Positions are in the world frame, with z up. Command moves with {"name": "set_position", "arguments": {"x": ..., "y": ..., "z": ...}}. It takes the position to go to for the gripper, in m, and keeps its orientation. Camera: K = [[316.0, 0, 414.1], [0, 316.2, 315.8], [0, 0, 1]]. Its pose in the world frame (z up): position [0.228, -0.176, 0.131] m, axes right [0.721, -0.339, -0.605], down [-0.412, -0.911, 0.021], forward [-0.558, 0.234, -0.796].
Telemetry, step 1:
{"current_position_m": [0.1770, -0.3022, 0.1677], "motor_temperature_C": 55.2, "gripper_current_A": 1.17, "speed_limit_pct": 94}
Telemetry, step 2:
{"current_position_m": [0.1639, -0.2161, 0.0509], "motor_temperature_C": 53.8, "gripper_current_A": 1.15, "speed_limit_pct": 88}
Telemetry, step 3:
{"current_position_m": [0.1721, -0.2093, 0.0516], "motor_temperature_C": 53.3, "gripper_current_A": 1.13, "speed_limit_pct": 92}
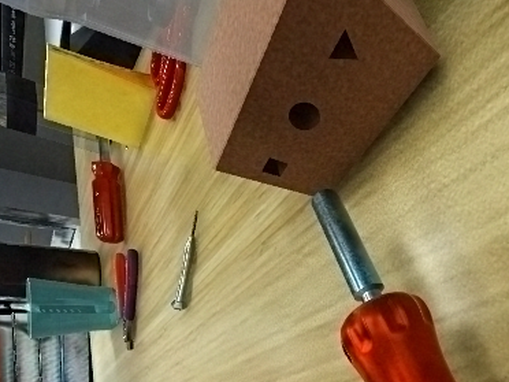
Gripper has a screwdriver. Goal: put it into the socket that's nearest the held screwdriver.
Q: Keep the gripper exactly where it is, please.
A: {"name": "set_position", "arguments": {"x": 0.1721, "y": -0.2093, "z": 0.0516}}
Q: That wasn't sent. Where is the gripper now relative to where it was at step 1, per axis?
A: [-0.0049, 0.0929, -0.1161]
